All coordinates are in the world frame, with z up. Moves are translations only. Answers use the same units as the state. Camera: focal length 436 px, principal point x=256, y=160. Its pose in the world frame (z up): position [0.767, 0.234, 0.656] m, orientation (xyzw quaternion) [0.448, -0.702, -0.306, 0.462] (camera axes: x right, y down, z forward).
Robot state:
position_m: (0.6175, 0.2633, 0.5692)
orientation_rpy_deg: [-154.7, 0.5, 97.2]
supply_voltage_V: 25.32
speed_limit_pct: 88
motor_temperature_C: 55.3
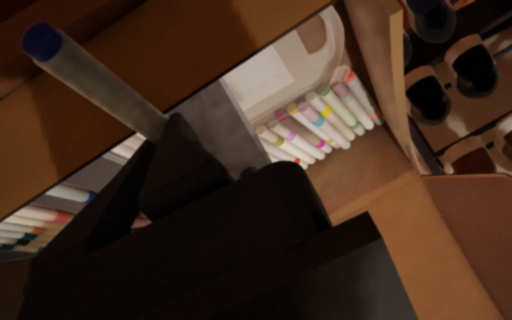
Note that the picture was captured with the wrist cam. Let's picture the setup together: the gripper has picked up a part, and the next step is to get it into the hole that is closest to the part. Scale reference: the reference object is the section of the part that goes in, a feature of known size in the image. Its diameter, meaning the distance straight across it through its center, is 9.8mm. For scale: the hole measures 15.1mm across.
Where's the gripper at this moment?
(0.6175, 0.2633, 0.5692)

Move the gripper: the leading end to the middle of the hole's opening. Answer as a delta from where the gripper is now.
(-0.0181, -0.0114, 0.0003)
